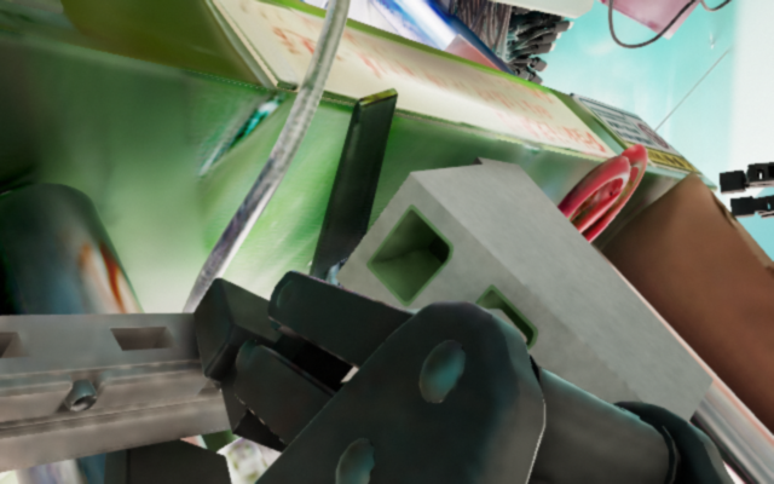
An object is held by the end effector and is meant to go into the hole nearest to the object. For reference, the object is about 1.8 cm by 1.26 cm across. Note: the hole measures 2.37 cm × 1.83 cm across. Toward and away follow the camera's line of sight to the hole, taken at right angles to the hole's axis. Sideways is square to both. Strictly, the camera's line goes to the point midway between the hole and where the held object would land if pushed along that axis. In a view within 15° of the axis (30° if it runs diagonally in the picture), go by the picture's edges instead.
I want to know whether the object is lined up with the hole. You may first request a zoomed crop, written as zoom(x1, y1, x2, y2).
zoom(420, 230, 650, 460)
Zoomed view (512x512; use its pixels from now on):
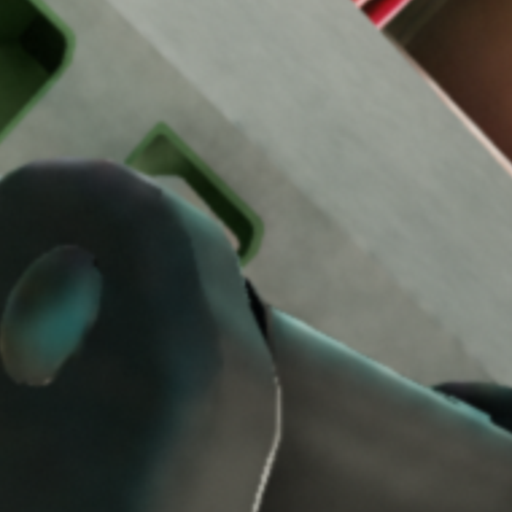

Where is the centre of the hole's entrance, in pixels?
(155, 244)

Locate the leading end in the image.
(166, 258)

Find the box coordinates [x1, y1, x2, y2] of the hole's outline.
[54, 130, 264, 355]

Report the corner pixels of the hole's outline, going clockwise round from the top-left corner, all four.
(160, 130), (264, 234), (150, 355), (54, 253)

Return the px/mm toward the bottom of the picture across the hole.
7.9

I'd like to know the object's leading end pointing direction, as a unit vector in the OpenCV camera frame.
[0.56, 0.06, 0.83]

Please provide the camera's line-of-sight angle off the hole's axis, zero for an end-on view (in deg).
28

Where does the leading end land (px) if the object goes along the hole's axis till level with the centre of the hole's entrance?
(193, 242)

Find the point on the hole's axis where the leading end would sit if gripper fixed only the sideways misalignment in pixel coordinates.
(126, 260)

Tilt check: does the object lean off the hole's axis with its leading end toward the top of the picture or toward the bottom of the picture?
Down

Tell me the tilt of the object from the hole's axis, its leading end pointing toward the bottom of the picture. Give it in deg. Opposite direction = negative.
+11

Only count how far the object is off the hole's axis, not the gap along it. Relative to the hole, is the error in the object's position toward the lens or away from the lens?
Toward the lens

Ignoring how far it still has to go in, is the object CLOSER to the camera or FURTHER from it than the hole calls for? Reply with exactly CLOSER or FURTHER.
CLOSER

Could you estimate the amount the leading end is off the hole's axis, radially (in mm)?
5.4
